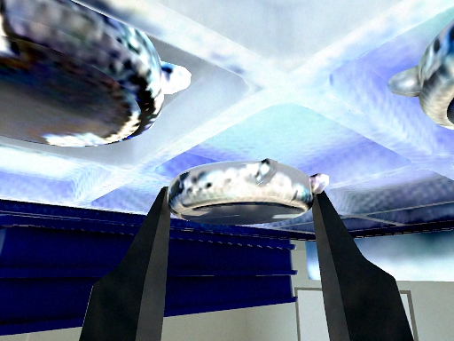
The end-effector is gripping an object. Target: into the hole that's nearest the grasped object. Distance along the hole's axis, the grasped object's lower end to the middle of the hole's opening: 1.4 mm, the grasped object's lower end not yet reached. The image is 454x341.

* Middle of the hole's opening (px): (277, 168)
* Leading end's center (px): (239, 178)
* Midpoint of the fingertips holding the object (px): (239, 187)
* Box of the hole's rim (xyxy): [144, 98, 419, 198]
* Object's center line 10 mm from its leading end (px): (240, 208)
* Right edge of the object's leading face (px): (305, 174)
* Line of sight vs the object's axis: 73 degrees
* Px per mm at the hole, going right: 3.3
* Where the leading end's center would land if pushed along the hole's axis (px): (239, 173)
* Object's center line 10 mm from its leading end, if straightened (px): (240, 208)
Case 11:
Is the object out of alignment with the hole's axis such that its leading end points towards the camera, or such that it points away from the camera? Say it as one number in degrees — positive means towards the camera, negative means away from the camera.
0
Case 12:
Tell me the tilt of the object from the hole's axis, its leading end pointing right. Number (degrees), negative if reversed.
-1
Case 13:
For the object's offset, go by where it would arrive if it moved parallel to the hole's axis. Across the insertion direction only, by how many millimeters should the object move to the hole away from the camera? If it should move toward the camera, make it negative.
-4.1 mm
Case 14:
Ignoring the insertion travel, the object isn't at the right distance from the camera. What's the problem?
It's too far from the camera.
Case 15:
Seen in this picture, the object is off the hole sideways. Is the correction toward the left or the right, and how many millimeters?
Toward the right, 12.1 mm
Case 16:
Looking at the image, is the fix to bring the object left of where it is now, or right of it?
The fix is to bring it right.
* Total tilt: 1 degree
